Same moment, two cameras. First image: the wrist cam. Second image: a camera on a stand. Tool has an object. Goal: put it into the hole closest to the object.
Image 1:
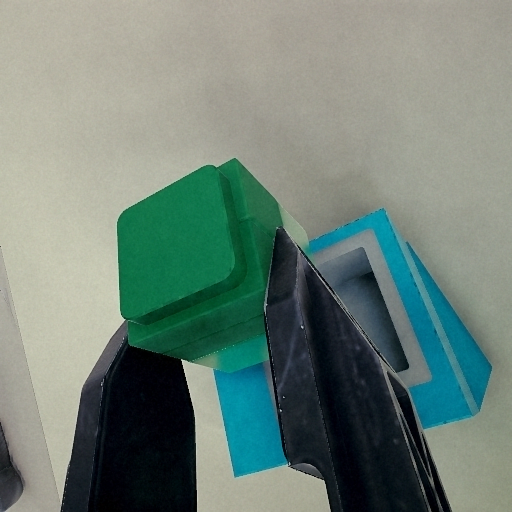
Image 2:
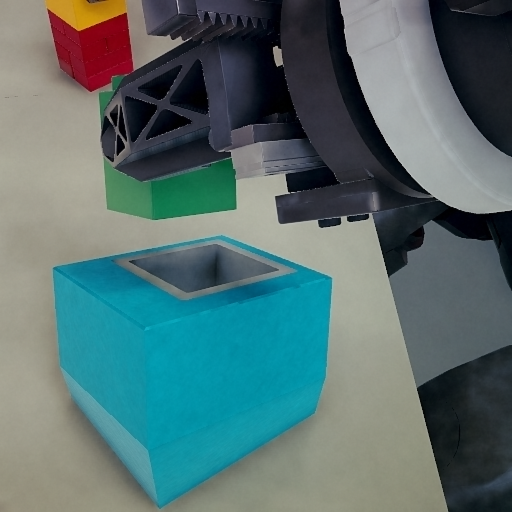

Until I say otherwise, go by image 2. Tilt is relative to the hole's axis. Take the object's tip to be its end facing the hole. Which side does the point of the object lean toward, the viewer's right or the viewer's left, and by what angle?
The viewer's right, 2°
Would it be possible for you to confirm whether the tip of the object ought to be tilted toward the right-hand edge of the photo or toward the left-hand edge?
It ought to be tilted toward the left-hand edge.
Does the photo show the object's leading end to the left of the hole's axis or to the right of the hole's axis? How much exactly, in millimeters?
10.7 mm left
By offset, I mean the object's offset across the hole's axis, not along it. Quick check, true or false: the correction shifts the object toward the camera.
True
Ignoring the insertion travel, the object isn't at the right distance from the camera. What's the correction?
Bring it closer to the camera.
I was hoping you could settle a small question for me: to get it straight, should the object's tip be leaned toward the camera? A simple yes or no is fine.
No
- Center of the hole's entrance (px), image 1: [325, 325]
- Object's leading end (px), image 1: [267, 300]
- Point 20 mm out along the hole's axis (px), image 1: [299, 315]
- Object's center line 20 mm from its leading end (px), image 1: [229, 277]
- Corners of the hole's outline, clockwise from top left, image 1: [257, 291], [363, 245], [410, 368], [287, 406]
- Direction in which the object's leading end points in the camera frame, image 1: [0.47, 0.36, 0.80]
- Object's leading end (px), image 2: [171, 209]
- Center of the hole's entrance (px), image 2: [203, 265]
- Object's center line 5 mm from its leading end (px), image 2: [170, 194]
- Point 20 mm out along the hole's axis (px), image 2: [203, 208]
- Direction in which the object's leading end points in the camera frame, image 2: [0.01, 0.98, 0.22]
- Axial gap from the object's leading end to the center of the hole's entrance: 19.1 mm
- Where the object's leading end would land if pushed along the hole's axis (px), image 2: [171, 263]
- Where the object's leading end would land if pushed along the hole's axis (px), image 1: [295, 311]
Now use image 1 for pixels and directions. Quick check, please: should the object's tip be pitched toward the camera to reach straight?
No
